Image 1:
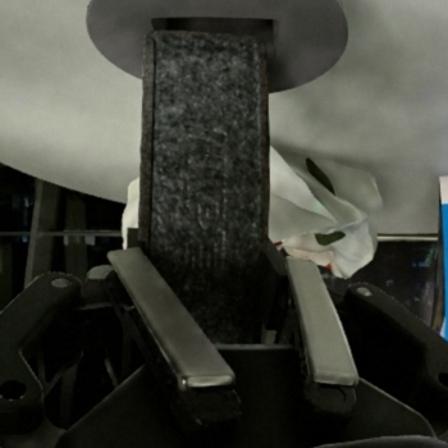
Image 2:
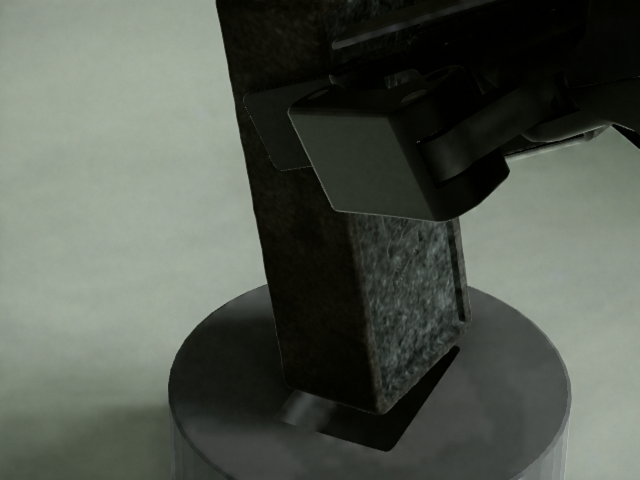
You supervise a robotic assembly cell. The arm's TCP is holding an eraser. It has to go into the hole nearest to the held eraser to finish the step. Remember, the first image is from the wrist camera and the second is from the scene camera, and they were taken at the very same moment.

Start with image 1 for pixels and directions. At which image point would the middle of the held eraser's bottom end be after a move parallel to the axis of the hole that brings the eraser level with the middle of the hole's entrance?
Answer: (202, 39)

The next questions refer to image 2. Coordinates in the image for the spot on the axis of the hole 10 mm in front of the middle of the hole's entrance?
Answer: (370, 353)

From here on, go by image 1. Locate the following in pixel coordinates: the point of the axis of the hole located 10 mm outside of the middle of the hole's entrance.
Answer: (216, 60)

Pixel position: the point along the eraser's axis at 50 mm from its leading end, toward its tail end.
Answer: (202, 160)

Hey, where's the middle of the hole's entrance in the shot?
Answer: (216, 40)

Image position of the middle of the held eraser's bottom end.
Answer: (202, 46)

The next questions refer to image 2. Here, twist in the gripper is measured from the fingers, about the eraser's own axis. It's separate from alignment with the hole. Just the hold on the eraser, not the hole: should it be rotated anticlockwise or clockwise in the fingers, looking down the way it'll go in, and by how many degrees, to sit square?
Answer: Clockwise, 5°

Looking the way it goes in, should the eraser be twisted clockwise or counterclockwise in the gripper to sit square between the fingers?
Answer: It should be twisted clockwise in the gripper.

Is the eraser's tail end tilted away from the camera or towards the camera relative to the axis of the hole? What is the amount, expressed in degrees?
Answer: Away, 1°

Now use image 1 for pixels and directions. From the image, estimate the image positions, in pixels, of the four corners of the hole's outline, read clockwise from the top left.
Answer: (149, 17), (280, 19), (274, 63), (163, 60)

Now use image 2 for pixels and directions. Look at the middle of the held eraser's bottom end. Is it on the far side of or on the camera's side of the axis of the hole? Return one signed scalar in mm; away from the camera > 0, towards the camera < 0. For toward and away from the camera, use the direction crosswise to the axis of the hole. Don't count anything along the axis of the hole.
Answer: 5

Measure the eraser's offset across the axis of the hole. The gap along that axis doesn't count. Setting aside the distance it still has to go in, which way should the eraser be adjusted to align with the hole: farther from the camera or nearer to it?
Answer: Nearer

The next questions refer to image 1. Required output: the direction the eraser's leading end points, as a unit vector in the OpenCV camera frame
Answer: [0.04, -1.00, -0.02]

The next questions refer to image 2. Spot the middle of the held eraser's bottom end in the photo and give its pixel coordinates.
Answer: (381, 360)

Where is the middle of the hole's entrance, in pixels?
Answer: (369, 382)

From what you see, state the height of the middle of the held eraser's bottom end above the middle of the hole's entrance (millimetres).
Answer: 4 mm

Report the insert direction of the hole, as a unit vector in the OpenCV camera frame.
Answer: [-0.01, 0.82, 0.57]

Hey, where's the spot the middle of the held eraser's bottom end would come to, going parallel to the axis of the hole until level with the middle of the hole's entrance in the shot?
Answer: (381, 370)

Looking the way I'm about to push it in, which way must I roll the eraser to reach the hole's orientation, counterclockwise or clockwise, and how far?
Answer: Counterclockwise, 11°.

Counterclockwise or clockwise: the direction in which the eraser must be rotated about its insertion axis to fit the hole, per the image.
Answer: counterclockwise

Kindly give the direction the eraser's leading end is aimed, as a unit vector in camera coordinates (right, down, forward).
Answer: [0.14, 0.83, 0.54]
